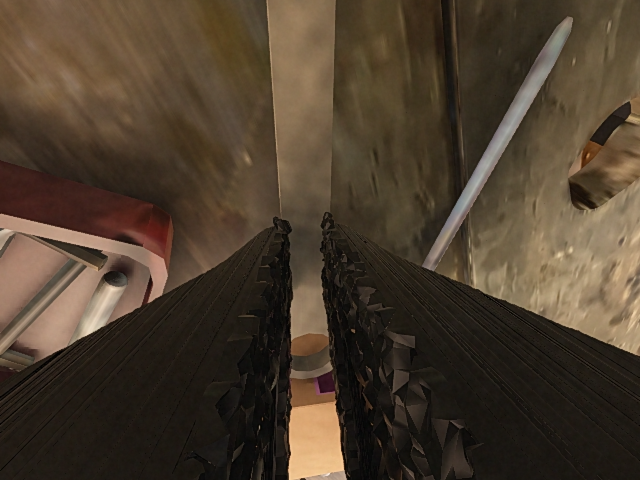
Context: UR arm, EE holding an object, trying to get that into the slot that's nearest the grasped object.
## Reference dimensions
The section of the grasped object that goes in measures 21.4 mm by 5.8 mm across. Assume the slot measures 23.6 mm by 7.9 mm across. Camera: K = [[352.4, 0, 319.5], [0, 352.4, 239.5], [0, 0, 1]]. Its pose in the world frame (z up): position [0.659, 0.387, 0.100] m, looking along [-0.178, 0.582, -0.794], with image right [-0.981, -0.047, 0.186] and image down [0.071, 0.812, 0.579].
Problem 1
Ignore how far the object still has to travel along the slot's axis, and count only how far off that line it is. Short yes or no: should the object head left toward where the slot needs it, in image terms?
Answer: No

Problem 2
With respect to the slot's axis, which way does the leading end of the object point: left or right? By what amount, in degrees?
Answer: Right, 4°

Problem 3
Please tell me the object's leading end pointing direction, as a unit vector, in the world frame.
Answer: [-0.03, 1.00, 0.08]

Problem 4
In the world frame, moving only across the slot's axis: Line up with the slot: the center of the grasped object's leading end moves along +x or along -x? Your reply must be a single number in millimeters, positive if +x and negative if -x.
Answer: -15

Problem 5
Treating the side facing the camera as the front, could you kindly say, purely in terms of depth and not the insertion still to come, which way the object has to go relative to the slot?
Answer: Toward the back

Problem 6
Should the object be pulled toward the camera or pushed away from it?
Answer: pushed

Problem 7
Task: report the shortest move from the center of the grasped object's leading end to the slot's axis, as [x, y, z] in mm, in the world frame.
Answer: [-14.5, 0.3, 2.4]

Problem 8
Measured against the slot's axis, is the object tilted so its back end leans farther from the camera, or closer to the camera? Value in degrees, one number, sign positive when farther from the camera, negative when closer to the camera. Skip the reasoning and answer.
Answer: 3

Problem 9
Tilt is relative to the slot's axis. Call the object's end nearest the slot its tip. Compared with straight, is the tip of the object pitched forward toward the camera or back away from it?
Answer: The tip is pitched forward toward the camera.

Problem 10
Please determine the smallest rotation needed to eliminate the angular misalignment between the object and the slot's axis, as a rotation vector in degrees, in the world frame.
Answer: [-5, 0, -3]

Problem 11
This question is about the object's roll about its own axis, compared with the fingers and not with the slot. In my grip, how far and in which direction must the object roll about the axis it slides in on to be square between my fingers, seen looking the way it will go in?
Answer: 6° clockwise

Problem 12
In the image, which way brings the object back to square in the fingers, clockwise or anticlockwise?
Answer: clockwise
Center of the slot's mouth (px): (355,376)
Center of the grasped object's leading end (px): (308,370)
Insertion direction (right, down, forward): [-0.07, 0.81, 0.58]
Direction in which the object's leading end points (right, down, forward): [-0.01, 0.85, 0.52]
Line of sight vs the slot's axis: 35°
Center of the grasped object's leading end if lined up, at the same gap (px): (356,371)
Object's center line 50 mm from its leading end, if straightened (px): (319,234)
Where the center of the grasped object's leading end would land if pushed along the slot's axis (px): (307,375)
